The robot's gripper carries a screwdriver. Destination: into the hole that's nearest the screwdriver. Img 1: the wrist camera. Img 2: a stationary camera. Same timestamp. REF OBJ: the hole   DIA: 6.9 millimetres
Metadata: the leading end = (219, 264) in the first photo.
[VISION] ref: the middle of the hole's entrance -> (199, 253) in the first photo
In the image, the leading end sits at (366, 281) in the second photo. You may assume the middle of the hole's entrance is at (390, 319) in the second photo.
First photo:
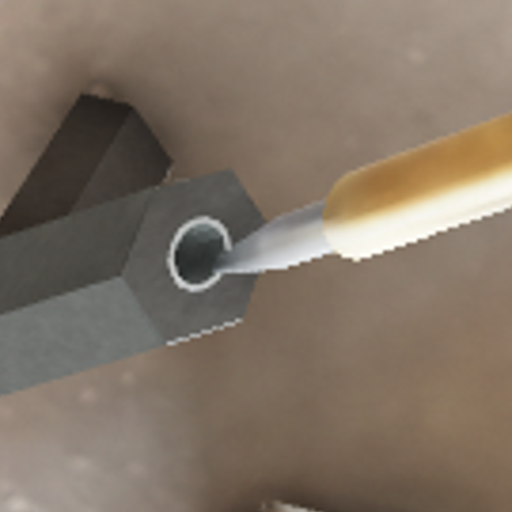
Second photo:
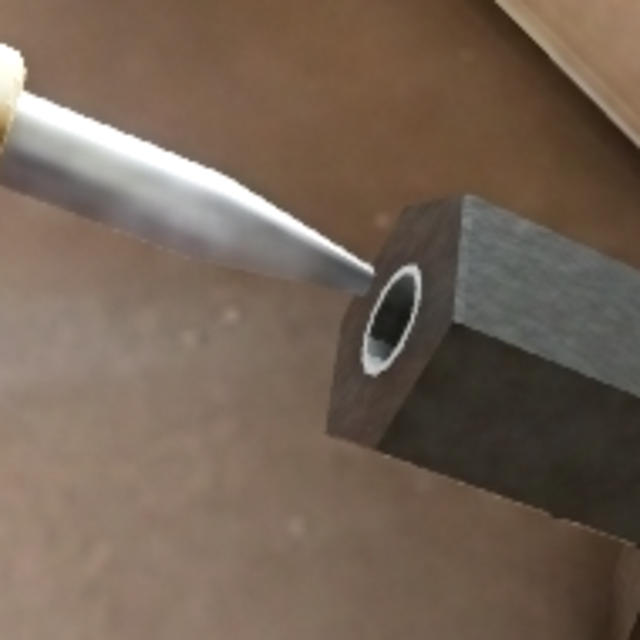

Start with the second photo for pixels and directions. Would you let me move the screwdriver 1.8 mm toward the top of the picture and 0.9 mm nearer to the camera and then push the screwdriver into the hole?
Not yet. That move goes the wrong way. Swing the screwdriver's tail end 5 degrees further from the camera, pivoting on its leading end. Move the screwdriver 1.8 mm toward the bottom of the picture and 0.9 mm nearer to the camera. Then push it straight in.
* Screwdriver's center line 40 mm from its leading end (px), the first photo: (439, 184)
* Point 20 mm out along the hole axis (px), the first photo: (319, 215)
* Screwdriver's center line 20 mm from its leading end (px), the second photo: (88, 170)
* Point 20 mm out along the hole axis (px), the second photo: (112, 207)
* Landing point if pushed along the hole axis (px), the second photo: (396, 293)
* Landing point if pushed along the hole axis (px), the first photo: (206, 268)
